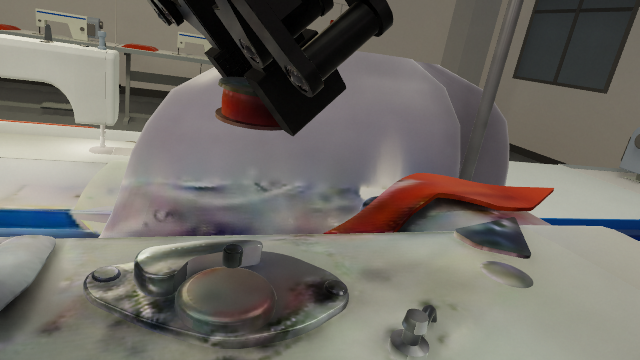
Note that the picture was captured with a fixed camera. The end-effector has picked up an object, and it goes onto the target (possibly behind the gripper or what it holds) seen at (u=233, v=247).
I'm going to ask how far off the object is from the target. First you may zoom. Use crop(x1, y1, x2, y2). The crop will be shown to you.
crop(130, 50, 380, 300)
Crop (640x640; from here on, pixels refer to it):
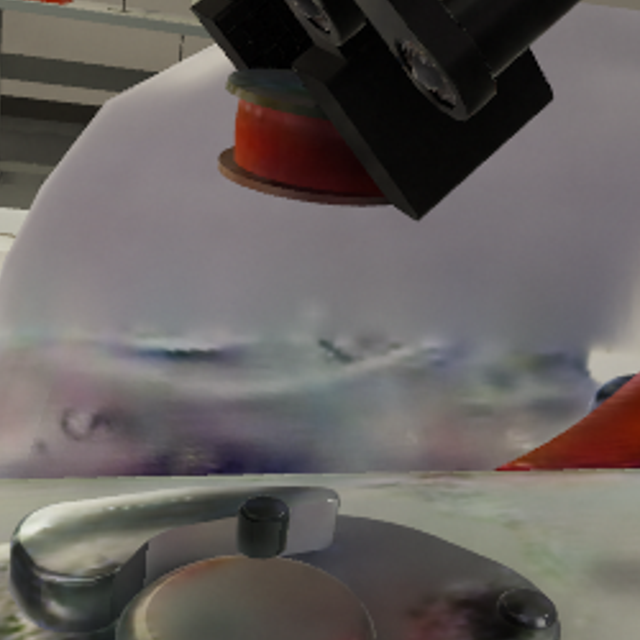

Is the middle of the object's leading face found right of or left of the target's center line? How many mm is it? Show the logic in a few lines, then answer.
Lower end at (321,176), target at (264,506)
Gap along the axis ≈ 34.9 mm
Pushed straight on, it lands at (287,472)
Its miss has a component of 19.4 px right
Scale that way ≈ 9.07 px/mm
Offset = 19.4 / 9.07 = 2.1 mm
=> Right, 2.1 mm

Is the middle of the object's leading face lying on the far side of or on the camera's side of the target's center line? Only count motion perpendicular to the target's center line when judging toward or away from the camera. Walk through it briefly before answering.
Lower end at (321,176), target at (264,506)
Gap along the axis ≈ 34.9 mm
Pushed straight on, it lands at (287,472)
Its miss has a component of 35.5 px away from the camera
Scale that way ≈ 4.2 px/mm
Offset = 35.5 / 4.2 = 8.5 mm
=> Far side

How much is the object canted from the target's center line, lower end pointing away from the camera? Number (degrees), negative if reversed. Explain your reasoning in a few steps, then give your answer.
If it were straight, the object would be seen about 79° from end-on
It's seen about 75° from end-on
Its tail end leans 79 - 75 = 4° towards the camera, so its lower end points away from the camera
=> 4

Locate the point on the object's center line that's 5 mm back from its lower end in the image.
(325,129)

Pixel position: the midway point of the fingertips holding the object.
(401,107)

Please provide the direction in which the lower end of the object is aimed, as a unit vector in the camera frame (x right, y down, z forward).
[-0.15, 0.91, 0.38]

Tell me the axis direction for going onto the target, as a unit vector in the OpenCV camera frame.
[-0.16, 0.94, 0.31]

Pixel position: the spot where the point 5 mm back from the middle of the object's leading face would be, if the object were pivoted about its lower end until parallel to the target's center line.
(327,129)
